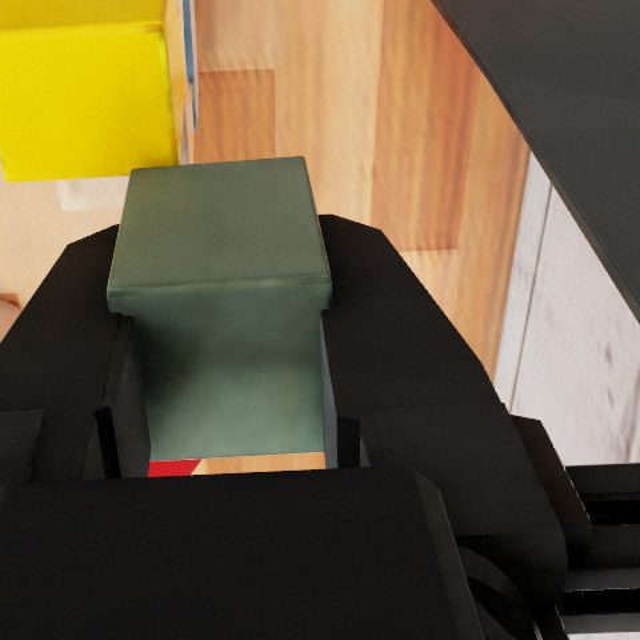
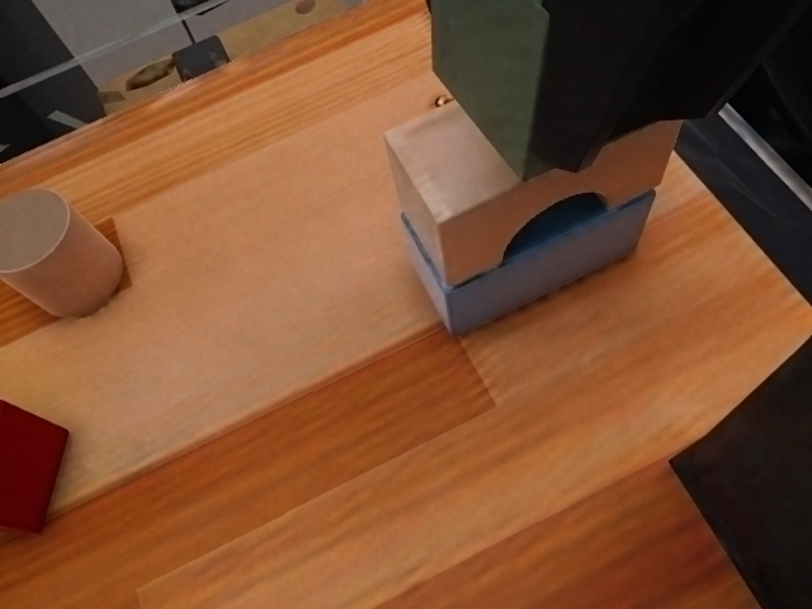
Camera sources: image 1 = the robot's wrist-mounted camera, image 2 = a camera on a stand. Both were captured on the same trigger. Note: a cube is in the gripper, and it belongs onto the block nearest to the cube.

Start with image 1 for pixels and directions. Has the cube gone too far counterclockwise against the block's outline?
Yes

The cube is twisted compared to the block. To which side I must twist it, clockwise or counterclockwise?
Clockwise

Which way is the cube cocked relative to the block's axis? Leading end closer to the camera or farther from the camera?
farther

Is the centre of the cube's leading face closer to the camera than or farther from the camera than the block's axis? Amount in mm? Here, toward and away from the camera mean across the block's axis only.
closer, 7.9 mm

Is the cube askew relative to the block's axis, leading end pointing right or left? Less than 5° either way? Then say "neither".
neither

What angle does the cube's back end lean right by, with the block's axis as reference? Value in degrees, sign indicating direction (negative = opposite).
-1
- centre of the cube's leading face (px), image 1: [224, 237]
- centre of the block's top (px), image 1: [119, 152]
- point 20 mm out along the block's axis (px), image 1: [108, 218]
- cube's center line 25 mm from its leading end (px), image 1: [227, 355]
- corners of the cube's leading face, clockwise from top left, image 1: [130, 166], [304, 153], [312, 302], [151, 314]
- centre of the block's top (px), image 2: [472, 145]
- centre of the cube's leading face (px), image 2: [553, 90]
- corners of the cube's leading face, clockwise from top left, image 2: [430, 71], [580, 11], [685, 111], [521, 185]
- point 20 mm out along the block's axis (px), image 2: [467, 76]
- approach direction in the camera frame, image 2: [0.14, 0.45, 0.88]
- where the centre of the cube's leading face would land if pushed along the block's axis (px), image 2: [543, 205]
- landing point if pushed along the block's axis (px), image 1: [220, 127]

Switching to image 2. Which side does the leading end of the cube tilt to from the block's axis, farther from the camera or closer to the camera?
closer

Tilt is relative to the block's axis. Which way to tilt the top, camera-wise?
Toward the camera.
